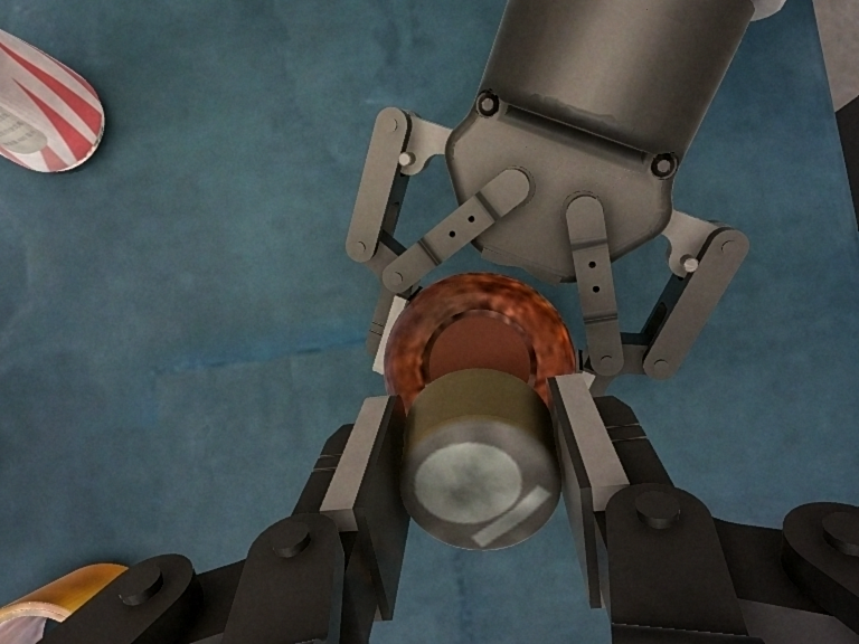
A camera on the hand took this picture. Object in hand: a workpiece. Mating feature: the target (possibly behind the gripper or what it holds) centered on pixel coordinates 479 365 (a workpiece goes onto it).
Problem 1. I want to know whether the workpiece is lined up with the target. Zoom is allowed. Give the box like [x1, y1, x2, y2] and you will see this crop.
[260, 170, 660, 570]
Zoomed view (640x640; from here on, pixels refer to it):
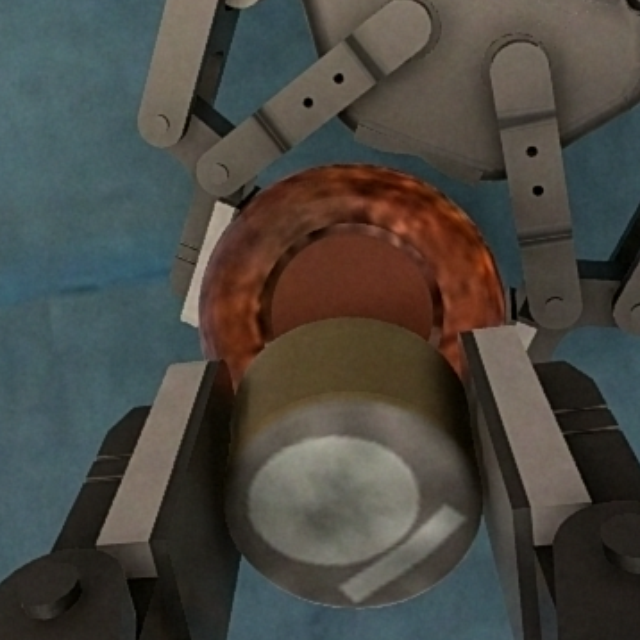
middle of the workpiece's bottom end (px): (349, 422)
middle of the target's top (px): (351, 313)
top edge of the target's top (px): (350, 232)
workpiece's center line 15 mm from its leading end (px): (351, 495)
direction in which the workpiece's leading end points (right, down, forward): [0.07, -0.37, 0.93]
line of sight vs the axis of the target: 1°
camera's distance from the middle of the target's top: 13.6 cm
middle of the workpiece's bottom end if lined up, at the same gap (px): (353, 311)
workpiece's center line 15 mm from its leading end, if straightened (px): (351, 437)
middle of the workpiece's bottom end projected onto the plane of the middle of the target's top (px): (348, 406)
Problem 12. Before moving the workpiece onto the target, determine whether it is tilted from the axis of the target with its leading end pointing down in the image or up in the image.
up
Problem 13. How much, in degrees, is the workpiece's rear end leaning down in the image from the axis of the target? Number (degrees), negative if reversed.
27
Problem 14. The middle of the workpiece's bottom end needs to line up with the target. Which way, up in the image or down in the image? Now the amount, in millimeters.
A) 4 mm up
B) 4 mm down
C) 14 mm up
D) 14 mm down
C
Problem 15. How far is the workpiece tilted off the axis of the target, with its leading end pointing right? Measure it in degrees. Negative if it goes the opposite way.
0
